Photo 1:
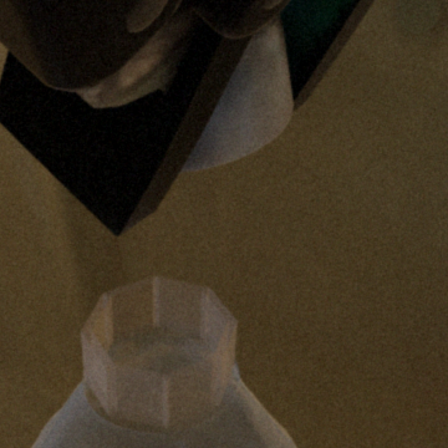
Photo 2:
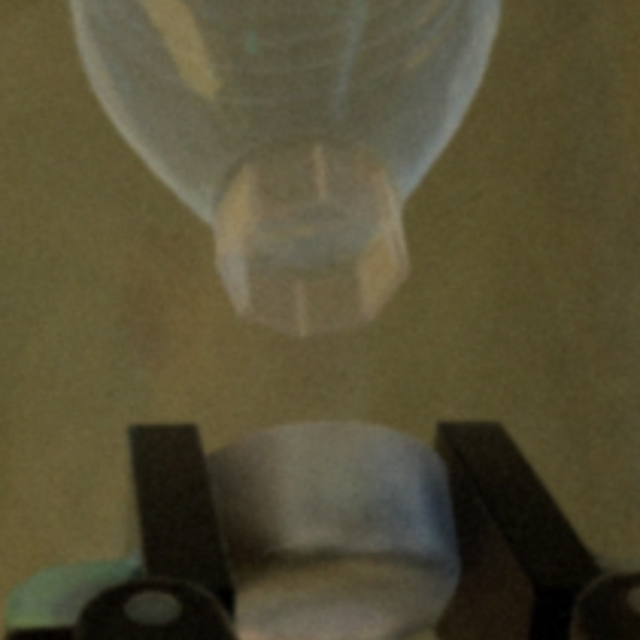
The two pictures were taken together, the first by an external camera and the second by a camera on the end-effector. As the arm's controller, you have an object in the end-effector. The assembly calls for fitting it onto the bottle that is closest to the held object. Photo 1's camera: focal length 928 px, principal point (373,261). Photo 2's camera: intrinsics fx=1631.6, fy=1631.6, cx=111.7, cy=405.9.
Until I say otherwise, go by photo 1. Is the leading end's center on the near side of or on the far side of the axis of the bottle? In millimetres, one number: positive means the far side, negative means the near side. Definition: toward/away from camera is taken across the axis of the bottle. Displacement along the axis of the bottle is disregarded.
0.8

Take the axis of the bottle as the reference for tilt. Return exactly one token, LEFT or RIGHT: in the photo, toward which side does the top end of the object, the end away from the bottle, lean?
LEFT

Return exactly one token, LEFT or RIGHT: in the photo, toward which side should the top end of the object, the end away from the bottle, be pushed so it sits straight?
RIGHT

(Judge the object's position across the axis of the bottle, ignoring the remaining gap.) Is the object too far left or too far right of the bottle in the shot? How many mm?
Right, 3.1 mm

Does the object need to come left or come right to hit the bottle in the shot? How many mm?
Left, 3.1 mm

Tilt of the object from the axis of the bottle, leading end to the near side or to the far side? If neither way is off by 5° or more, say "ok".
near side

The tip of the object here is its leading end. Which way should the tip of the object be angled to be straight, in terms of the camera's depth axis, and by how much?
Away from the camera, 6°
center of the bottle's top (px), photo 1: (160,325)
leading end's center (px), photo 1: (185,124)
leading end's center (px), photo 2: (313,483)
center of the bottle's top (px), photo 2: (312,270)
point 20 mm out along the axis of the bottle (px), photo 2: (325,390)
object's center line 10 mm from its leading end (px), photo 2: (321,570)
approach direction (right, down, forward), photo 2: [0.01, -0.73, 0.68]
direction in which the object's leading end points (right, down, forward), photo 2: [-0.02, -0.86, 0.51]
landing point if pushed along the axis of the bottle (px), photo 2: (292,258)
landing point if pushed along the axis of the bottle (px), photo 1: (181,321)

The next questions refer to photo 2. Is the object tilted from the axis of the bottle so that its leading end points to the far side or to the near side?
near side

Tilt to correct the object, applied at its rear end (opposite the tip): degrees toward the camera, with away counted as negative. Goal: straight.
13°

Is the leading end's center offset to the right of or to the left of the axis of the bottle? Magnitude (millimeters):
2.2 mm left

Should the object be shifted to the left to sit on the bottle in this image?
No
